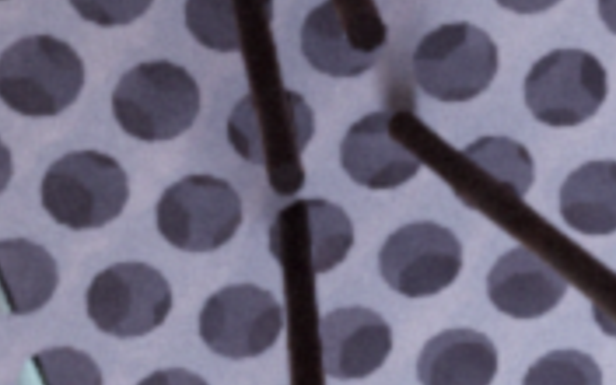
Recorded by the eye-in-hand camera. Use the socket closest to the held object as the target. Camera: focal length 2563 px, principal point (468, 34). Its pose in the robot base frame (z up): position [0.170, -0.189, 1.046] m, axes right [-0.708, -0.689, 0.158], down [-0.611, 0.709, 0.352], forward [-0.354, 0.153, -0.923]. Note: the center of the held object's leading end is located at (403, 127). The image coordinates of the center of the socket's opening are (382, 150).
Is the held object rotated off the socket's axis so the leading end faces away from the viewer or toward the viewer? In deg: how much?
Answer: Away, 9 degrees

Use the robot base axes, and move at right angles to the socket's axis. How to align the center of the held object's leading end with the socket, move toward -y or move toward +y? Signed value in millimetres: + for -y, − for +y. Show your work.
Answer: Move to the right ≈ -2.5 mm, along [-0.49, -0.87, 0.00]
Move away from the viewer ≈ 1.9 mm, along [-0.87, 0.49, 0.00]
y: -2.5 × -0.87 + 1.9 × 0.49 = 3.1 mm
=> -3.1

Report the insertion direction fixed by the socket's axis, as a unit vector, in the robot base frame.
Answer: [0.00, 0.00, -1.00]

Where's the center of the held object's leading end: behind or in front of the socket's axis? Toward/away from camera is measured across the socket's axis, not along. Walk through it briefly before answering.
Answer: Leading end at (403, 127), socket at (382, 150)
Gap along the axis ≈ 0.9 mm
Pushed straight in, it lands at (402, 124)
Its miss has a component of 19.0 px toward the viewer
Scale that way ≈ 9.84 px/mm
Offset = 19.0 / 9.84 = 1.9 mm
=> In front

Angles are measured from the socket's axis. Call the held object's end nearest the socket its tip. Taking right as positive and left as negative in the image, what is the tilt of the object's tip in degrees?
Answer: -9°

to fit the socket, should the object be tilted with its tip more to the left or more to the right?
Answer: right

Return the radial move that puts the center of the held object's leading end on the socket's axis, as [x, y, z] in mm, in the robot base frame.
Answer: [-0.4, 3.1, 0.0]

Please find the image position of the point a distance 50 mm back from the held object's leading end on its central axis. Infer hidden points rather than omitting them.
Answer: (563, 254)

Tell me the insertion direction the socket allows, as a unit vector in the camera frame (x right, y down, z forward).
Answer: [-0.16, -0.35, 0.92]

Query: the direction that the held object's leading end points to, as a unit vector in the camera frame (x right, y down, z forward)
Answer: [-0.26, -0.15, 0.95]
